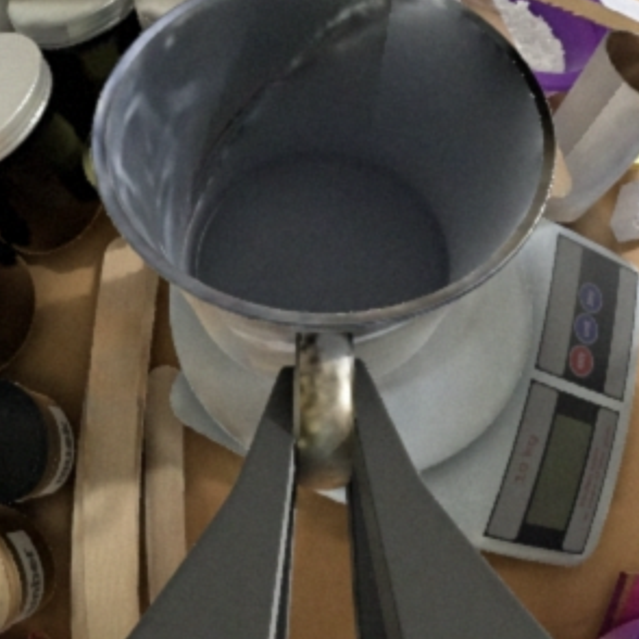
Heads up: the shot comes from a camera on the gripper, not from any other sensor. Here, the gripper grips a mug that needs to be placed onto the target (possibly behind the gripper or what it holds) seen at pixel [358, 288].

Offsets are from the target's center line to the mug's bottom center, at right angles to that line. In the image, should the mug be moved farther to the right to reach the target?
Yes
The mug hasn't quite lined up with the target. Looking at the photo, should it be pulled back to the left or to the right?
It should be pulled back to the right.
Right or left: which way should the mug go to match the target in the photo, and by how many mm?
Right, 16.6 mm
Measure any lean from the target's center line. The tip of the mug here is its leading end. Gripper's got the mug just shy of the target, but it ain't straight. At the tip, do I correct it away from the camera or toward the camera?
Away
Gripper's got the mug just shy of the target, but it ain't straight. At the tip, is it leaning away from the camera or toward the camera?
Toward
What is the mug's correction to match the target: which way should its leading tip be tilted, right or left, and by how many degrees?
Left, 2.0 degrees
